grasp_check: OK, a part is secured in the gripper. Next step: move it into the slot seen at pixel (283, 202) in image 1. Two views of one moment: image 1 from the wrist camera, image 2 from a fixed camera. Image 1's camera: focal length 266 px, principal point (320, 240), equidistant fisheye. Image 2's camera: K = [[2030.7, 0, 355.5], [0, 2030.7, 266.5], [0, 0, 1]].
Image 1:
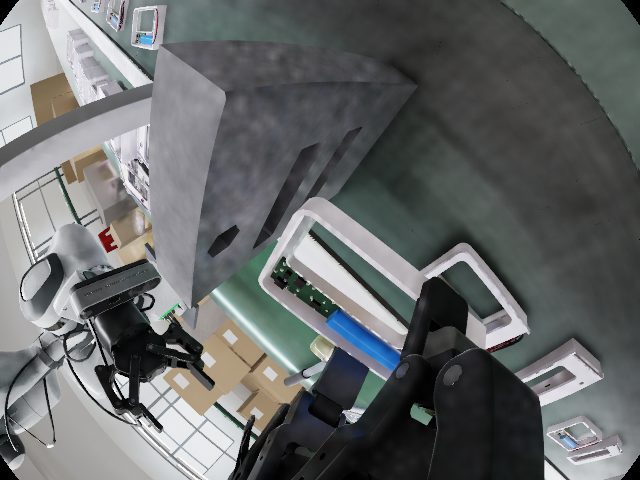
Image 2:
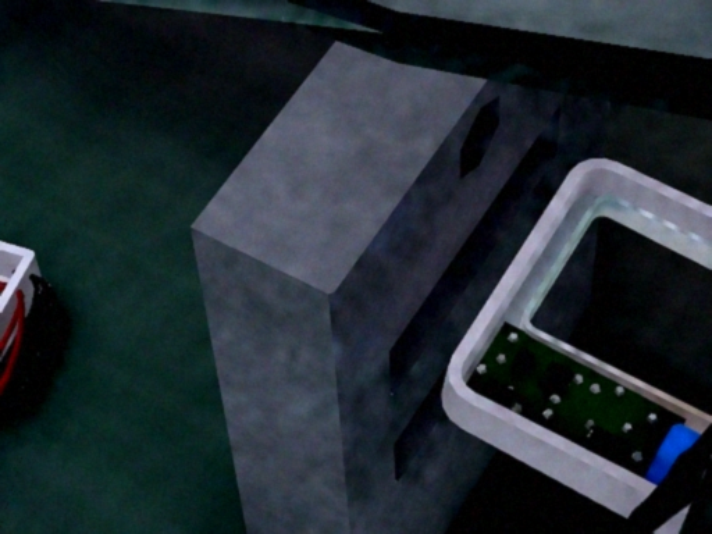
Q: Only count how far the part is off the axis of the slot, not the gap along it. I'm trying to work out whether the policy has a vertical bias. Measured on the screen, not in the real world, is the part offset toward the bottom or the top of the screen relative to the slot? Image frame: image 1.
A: Bottom
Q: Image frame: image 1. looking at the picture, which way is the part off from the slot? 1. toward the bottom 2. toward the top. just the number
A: 1
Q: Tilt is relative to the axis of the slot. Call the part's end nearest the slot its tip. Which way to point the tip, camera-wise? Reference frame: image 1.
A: Away from the camera.
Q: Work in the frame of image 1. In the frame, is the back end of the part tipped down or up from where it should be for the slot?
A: up
